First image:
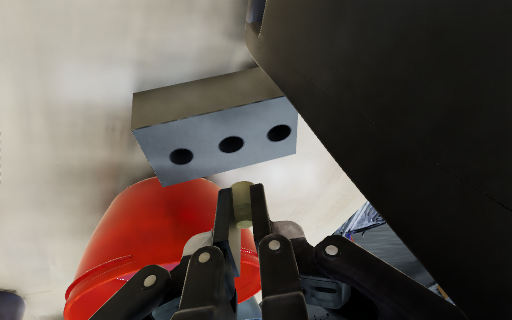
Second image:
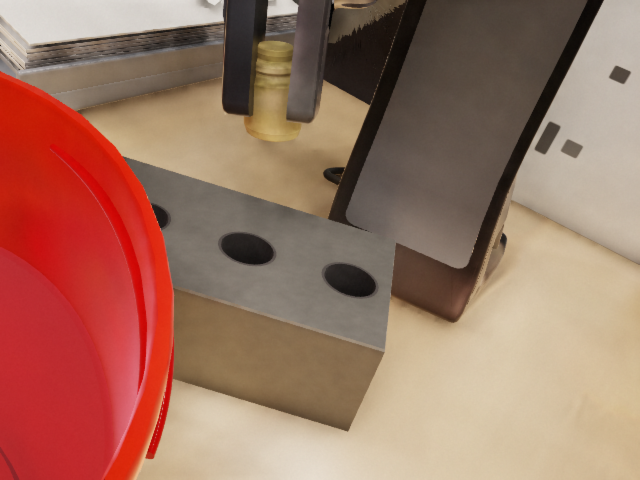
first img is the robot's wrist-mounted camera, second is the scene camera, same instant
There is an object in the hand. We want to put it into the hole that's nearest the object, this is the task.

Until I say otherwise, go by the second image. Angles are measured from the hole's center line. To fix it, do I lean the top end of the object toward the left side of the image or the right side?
Right side
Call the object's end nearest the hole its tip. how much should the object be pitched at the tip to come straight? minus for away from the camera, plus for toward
-3°
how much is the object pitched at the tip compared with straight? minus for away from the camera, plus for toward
+3°
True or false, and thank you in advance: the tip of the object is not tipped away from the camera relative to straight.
True
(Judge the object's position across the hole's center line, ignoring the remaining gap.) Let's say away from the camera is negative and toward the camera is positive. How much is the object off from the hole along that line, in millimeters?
-3 mm
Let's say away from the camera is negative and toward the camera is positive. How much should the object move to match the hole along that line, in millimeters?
+3 mm
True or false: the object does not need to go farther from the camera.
True
